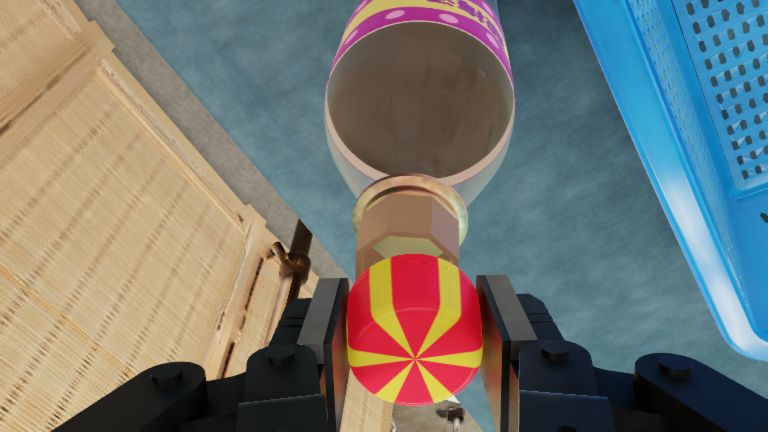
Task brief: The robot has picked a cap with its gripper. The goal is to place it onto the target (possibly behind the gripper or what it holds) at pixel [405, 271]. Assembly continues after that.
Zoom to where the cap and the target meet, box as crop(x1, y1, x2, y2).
crop(300, 182, 550, 432)
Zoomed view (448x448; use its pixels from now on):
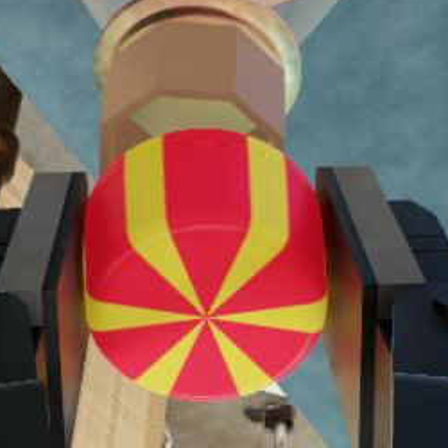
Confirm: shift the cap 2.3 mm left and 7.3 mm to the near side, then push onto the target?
Not yet. Tilt the cap's rear end 4° left and 10° to the far side, pivoting on its leading end. Then make that move, and guide it straight on.
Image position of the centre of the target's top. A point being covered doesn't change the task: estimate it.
(189, 160)
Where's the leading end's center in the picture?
(202, 227)
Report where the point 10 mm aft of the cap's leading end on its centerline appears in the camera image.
(204, 275)
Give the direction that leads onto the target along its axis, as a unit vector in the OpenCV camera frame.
[0.08, -0.61, 0.78]
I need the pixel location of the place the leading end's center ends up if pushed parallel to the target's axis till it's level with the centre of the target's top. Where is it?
(203, 200)
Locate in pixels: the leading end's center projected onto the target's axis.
(187, 187)
